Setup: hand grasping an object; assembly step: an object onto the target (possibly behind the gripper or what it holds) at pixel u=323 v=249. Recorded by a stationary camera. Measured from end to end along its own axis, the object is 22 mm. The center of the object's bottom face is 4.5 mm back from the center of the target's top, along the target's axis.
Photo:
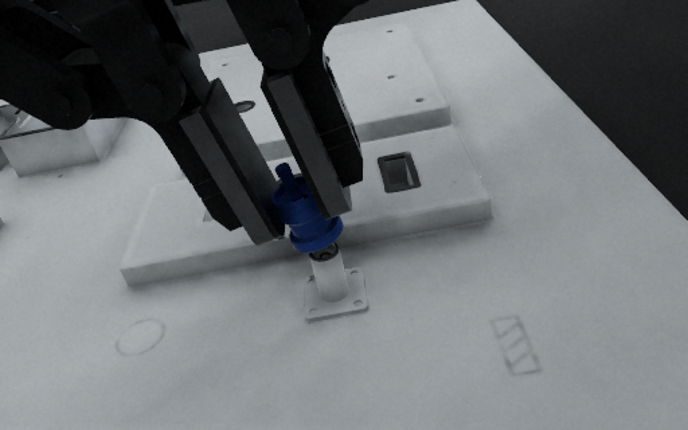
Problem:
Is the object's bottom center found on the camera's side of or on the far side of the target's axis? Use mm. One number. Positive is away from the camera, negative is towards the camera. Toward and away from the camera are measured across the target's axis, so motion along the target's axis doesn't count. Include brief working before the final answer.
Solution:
Bottom at (318, 235), target at (323, 249)
Gap along the axis ≈ 4.5 mm
Pushed straight on, it lands at (322, 249)
Its miss has a component of 0.9 px away from the camera
Scale that way ≈ 2.29 px/mm
Offset = 0.9 / 2.29 = 0.4 mm
Answer: 0.4
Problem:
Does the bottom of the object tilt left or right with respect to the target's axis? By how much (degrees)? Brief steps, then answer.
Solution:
Bottom at (318, 235)
20 mm back along its center line: (286, 173)
If it were straight, that would be at (302, 171)
The difference has a component of 16.0 px left
At about 4.11 px/mm, that's 16.0 / 4.11 = 3.9 mm
Its top leans asin(3.9 / 20) = 11° that way, so its bottom points right
Answer: right, 11°
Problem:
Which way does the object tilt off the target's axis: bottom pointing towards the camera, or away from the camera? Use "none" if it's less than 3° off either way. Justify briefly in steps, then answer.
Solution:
If it were straight, the object would be seen about 54° from end-on
It's seen about 59° from end-on
Its top leans 59 - 54 = 5° away from the camera, so its bottom points towards the camera
Answer: towards
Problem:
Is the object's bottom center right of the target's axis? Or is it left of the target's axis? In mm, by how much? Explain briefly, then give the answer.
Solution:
Bottom at (318, 235), target at (323, 249)
Gap along the axis ≈ 4.5 mm
Pushed straight on, it lands at (322, 249)
Its miss has a component of 1.2 px left
Scale that way ≈ 3.76 px/mm
Offset = 1.2 / 3.76 = 0.3 mm
Answer: left, 0.3 mm
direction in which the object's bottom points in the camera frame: [0.38, 0.78, 0.50]
